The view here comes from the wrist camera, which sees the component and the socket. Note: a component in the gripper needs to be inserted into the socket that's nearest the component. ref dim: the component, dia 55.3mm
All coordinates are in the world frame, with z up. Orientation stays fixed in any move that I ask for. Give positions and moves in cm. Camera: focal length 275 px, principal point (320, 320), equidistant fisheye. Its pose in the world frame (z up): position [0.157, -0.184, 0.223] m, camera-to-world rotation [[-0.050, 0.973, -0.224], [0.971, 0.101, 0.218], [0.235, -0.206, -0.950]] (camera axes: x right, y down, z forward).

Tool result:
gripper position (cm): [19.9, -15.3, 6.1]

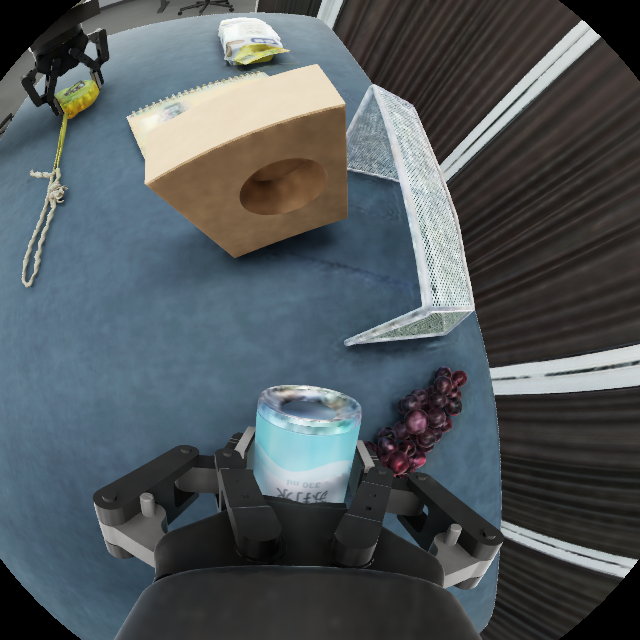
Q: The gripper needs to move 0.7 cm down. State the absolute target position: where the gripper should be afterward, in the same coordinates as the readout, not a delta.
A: [19.9, -15.3, 5.4]
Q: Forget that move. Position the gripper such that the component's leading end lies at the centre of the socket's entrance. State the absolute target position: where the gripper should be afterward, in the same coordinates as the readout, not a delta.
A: [7.7, -17.9, 6.7]
